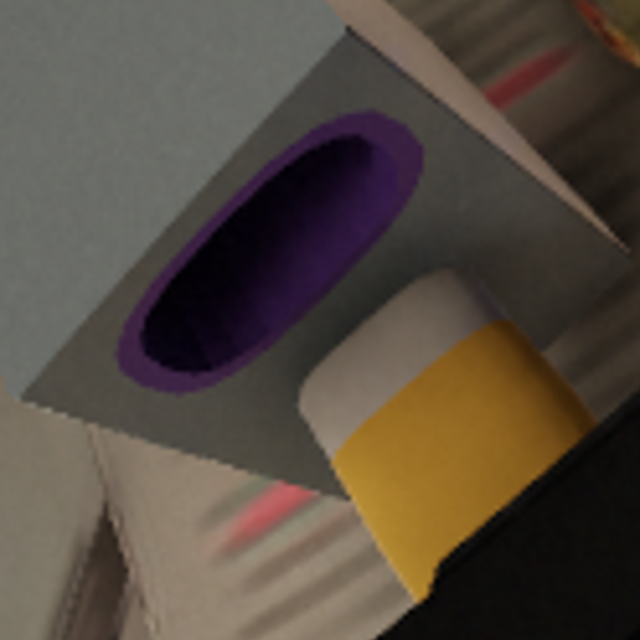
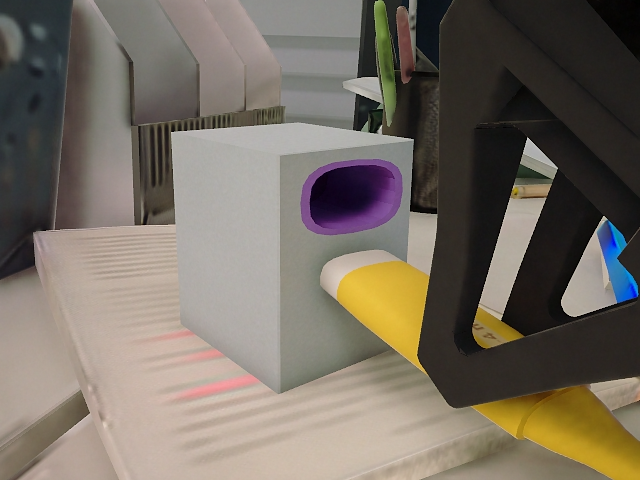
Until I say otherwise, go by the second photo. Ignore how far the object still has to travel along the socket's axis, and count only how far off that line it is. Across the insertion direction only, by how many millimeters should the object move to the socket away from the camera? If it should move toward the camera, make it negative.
-6.5 mm
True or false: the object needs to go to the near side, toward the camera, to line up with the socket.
True
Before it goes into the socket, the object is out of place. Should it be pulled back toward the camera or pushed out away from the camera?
Pulled back
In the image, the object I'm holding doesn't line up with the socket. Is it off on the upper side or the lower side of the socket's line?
lower
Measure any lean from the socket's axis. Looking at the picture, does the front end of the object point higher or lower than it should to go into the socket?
higher
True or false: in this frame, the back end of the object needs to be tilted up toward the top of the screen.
True
